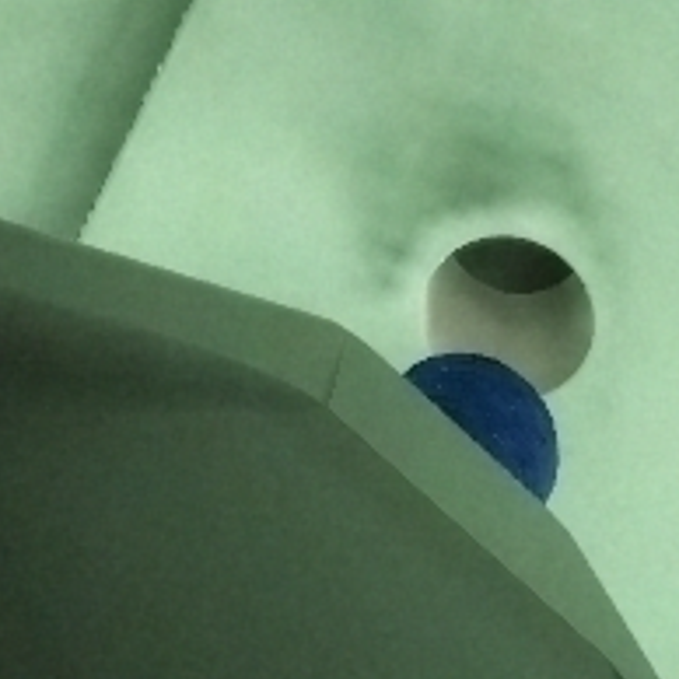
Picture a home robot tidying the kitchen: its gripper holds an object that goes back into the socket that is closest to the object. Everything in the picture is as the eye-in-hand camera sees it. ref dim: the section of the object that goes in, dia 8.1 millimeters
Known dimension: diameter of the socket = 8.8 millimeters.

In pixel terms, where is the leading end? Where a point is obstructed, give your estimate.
(466, 444)
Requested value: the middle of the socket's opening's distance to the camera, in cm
10.1 cm
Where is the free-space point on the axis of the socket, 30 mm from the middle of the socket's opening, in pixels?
(467, 669)
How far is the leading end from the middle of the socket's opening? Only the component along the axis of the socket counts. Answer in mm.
15.8 mm
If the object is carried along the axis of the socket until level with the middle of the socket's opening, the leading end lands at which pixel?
(487, 295)
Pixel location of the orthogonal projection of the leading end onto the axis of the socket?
(489, 472)
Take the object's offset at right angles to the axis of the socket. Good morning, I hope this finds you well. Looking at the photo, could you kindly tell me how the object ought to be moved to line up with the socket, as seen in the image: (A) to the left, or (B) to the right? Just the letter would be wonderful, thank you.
B
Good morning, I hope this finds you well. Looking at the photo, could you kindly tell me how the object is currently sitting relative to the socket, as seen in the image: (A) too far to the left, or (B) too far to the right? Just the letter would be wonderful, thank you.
A
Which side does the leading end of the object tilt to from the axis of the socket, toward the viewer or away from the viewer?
away
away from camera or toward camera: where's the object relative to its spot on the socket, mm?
toward camera, 1.1 mm
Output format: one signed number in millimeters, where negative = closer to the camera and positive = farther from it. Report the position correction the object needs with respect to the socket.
1.1
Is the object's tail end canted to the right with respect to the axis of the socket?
no
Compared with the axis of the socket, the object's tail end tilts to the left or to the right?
left
